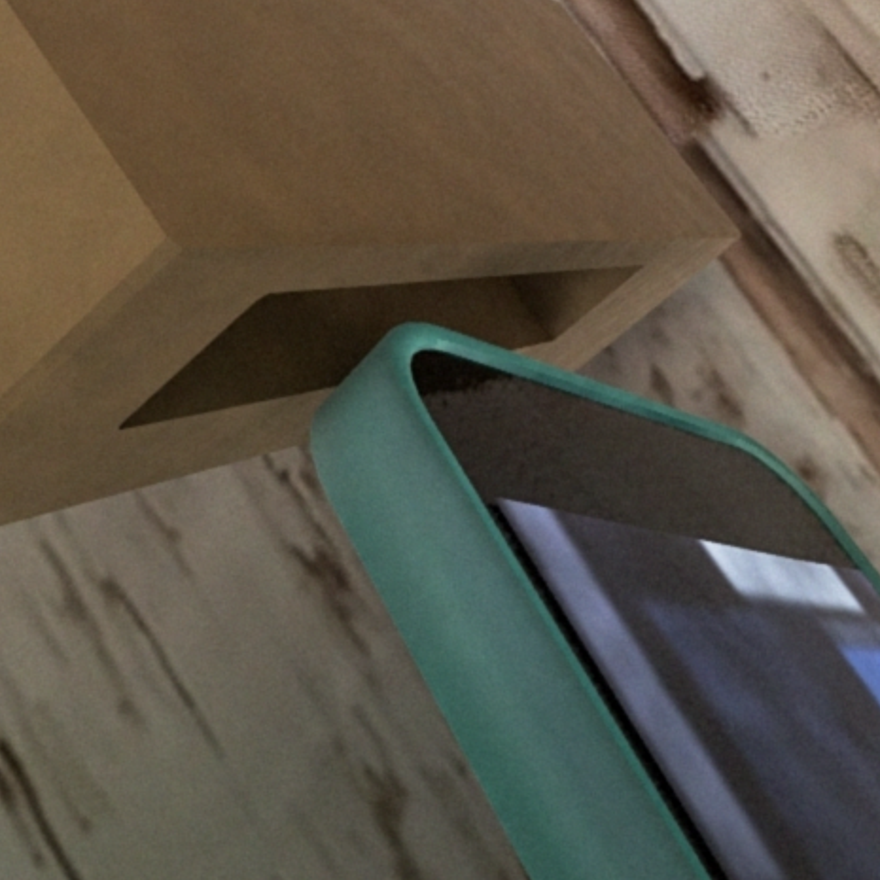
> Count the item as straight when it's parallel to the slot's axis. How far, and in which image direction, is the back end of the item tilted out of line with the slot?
2° to the left
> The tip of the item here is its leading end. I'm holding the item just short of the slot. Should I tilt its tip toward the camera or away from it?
Toward the camera.
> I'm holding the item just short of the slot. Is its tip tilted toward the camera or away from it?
Away from the camera.
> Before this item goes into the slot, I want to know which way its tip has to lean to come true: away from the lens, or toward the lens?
Toward the lens
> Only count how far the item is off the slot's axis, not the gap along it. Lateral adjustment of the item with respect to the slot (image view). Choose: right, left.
Left
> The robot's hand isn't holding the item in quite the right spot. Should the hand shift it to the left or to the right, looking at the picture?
It should shift it to the left.
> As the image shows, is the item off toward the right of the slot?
Yes
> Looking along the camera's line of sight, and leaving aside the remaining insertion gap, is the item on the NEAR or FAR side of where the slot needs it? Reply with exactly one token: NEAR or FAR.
FAR
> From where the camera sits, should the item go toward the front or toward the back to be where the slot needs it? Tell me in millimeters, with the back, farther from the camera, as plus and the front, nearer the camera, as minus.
-16 mm
